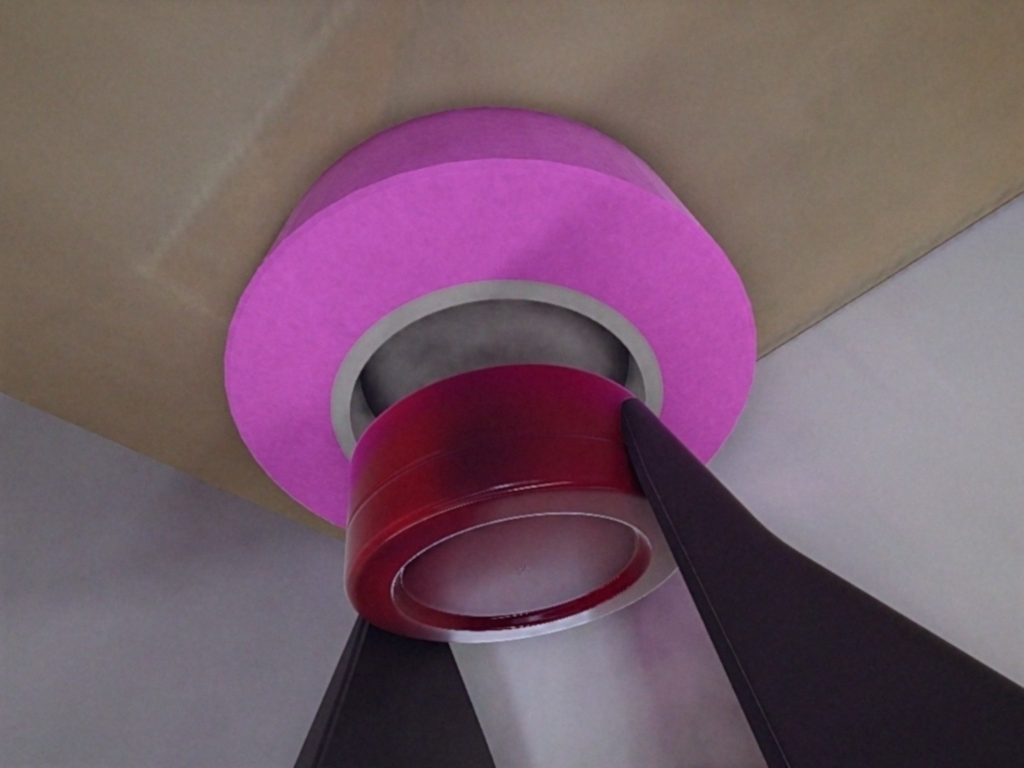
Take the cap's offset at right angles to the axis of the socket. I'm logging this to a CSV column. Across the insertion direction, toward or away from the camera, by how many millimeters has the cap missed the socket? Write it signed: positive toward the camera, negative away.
-2.1

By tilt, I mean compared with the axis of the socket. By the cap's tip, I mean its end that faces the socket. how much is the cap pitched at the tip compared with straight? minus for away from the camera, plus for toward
+5°

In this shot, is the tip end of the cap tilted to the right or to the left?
It's tilted to the left.

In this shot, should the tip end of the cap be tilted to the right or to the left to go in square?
It should be tilted to the right.
